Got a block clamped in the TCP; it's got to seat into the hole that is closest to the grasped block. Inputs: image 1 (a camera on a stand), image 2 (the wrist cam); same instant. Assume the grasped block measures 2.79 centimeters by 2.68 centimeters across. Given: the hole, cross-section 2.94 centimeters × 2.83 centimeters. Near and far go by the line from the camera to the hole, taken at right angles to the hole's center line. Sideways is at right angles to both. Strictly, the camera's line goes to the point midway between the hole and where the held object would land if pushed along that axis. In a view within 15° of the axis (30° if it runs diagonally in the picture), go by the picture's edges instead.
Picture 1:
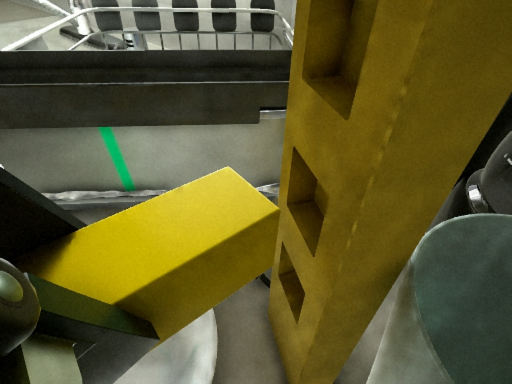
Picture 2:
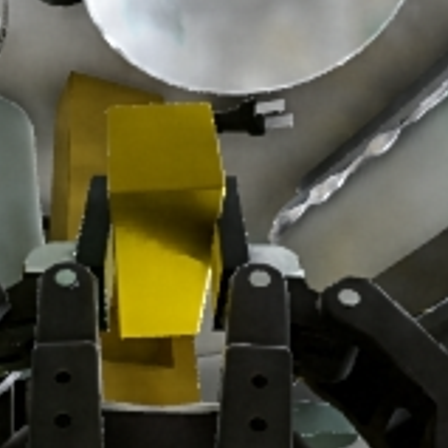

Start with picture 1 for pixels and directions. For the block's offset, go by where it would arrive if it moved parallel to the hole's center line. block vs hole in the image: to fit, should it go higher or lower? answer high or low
high
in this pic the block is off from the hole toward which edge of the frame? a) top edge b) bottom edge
b
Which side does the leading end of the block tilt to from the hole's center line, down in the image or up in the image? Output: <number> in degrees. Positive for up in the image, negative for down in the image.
16
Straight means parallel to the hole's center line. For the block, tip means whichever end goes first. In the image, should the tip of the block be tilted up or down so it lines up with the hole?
down
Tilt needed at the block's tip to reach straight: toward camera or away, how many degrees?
Toward, 17°
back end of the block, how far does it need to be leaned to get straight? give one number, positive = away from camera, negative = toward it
+17°
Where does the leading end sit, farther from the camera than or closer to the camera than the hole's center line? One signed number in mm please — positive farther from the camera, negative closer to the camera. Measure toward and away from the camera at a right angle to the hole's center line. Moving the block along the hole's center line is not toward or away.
1
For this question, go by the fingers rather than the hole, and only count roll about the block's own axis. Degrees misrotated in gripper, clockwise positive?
-5°
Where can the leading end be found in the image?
(252, 216)
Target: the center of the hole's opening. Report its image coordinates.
(303, 201)
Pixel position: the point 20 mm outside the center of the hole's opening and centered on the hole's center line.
(248, 211)
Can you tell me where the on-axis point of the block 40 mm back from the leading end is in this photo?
(138, 279)
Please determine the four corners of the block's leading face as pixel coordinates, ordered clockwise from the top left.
(228, 164), (282, 209), (275, 266), (230, 220)
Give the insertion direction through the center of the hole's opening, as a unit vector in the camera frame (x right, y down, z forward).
[0.96, -0.16, 0.21]
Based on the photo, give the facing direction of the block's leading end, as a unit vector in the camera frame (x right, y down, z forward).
[0.78, -0.39, 0.49]
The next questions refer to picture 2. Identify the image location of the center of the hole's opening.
(136, 328)
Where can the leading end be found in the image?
(156, 300)
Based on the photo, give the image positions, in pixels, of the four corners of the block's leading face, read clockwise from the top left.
(117, 268), (191, 264), (198, 334), (119, 339)
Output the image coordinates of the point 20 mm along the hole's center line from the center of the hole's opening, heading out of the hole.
(159, 304)
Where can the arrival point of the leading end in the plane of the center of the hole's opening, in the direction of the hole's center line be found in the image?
(135, 323)
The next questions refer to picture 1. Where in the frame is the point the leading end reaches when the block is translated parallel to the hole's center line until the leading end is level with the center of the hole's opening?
(303, 206)
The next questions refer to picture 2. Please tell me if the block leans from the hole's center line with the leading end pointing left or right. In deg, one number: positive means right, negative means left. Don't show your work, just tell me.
17
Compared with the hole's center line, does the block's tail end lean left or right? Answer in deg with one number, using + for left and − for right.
17
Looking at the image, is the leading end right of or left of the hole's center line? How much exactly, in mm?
Left, 2 mm
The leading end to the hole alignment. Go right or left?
Right
